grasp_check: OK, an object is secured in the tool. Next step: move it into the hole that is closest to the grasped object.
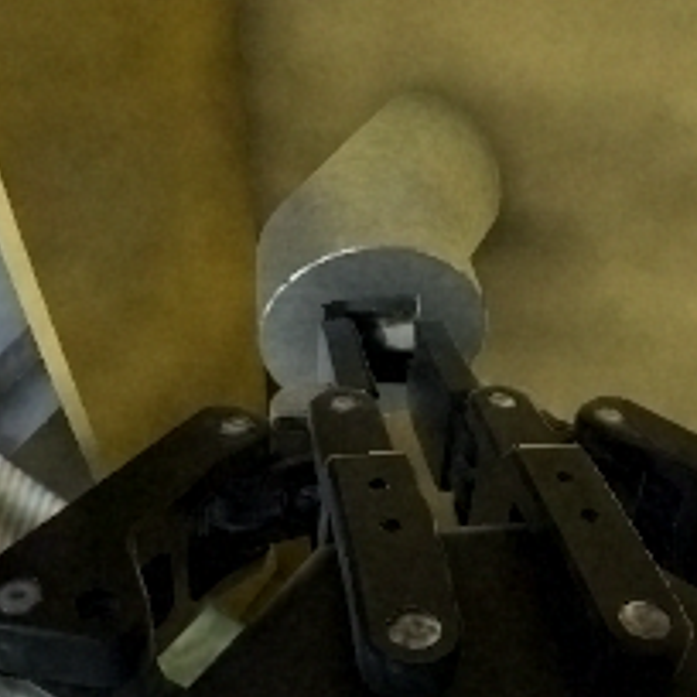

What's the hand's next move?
Tilt the object's tail end 4° away from the camera, pivoting on its leading end. Roll it 9° counterclockwise, as seen from its tail end. Then slide it straight in.

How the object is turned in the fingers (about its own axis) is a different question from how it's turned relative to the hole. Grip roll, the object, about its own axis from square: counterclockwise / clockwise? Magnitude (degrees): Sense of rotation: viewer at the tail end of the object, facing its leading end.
clockwise, 1°
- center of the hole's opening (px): [374, 340]
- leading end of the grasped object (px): [378, 346]
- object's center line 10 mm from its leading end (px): [383, 375]
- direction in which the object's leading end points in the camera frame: [0.05, -0.67, 0.74]
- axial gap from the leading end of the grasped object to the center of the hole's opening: 4 mm
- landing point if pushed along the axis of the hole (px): [376, 334]
